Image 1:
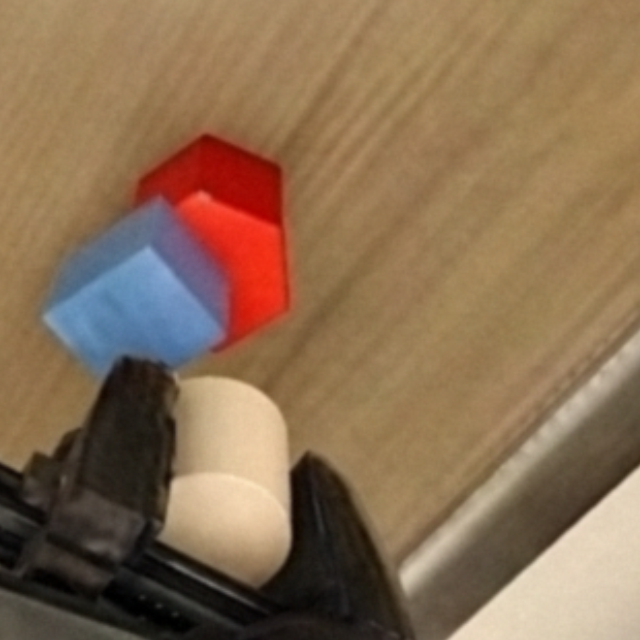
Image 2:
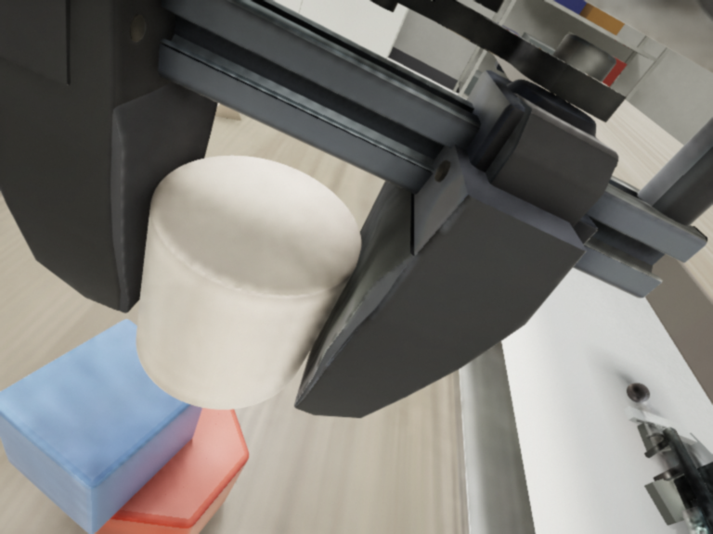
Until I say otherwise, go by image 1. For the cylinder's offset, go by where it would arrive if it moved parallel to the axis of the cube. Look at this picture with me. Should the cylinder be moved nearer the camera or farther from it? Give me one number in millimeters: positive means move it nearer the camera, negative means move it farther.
+5.6 mm
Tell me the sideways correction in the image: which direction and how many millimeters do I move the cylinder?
Left, 18.7 mm
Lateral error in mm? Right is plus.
18.7 mm
